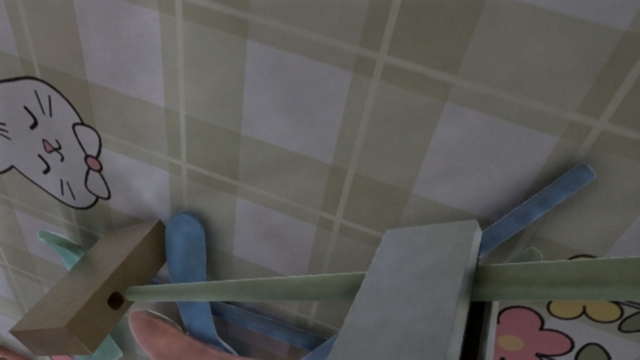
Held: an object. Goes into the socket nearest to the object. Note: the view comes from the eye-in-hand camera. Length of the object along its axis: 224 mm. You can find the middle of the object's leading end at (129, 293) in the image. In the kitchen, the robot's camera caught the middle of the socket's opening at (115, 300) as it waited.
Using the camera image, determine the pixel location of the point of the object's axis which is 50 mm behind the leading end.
(219, 291)

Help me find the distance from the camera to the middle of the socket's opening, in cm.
20.3 cm

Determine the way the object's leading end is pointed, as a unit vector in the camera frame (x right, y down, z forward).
[-0.81, 0.15, 0.56]

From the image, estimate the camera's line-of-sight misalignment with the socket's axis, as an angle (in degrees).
34°

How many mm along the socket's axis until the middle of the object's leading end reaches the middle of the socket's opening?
5 mm

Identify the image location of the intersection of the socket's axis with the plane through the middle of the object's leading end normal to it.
(124, 299)

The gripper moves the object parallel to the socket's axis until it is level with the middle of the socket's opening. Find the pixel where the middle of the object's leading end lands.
(120, 294)

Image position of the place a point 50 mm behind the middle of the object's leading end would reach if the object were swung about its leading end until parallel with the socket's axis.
(224, 281)

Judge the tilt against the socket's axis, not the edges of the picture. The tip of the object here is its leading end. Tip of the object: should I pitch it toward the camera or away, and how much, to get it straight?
Toward, 3°

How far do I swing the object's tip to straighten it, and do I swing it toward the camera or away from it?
3°, toward the camera

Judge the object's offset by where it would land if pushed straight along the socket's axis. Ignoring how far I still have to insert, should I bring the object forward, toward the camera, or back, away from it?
I should bring it forward.

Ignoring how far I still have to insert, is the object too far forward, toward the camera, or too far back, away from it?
It's too far back.

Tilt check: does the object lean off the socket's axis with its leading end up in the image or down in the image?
Up

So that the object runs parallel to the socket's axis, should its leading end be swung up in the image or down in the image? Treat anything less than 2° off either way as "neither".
Down
